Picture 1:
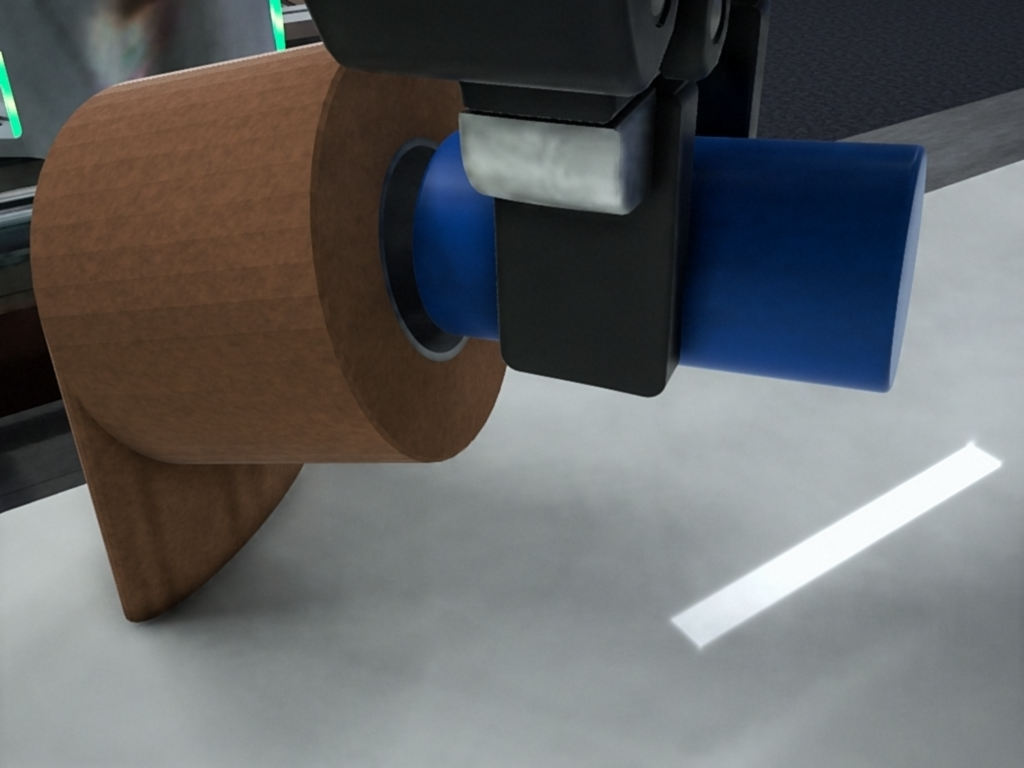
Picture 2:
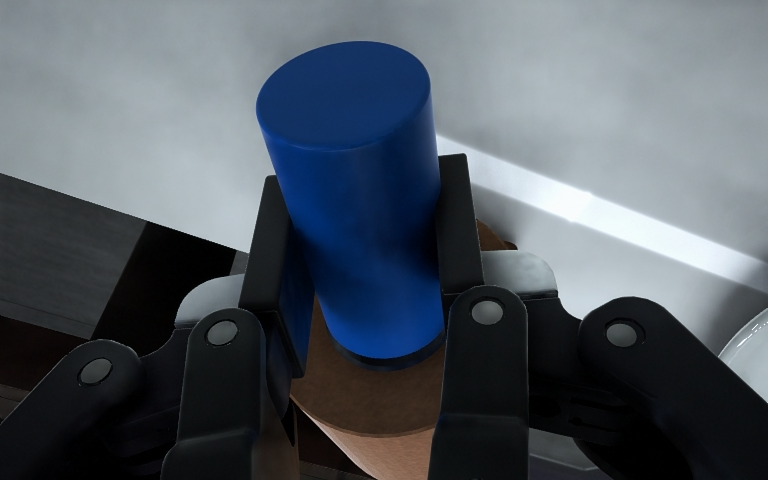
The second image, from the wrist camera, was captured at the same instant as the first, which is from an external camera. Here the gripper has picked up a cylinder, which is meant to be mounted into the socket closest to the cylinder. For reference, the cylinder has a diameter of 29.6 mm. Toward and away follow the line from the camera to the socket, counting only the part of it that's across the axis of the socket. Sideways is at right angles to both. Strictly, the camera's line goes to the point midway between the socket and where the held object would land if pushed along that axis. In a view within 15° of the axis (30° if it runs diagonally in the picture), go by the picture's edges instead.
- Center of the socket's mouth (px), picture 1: (435, 250)
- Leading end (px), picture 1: (462, 233)
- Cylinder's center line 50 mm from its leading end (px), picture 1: (818, 264)
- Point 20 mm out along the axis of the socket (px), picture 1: (562, 237)
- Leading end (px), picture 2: (388, 304)
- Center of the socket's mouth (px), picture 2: (390, 306)
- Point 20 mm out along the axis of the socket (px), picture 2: (368, 263)
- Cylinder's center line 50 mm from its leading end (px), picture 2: (351, 137)
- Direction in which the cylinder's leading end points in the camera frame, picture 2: [0.13, 0.66, 0.74]
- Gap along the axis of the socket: 5.4 mm
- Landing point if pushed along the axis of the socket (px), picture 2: (393, 315)
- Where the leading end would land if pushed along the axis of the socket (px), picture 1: (429, 236)
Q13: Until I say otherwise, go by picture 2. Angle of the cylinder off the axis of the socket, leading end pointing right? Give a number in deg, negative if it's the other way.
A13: -9
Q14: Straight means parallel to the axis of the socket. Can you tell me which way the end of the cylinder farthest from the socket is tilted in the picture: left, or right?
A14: Right
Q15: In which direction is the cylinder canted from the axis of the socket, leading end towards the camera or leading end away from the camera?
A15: Towards
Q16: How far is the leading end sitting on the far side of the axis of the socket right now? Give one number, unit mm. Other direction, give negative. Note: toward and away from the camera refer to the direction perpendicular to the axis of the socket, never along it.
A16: -2.5
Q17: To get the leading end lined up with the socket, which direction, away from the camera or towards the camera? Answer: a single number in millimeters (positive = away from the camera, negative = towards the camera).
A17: 2.5
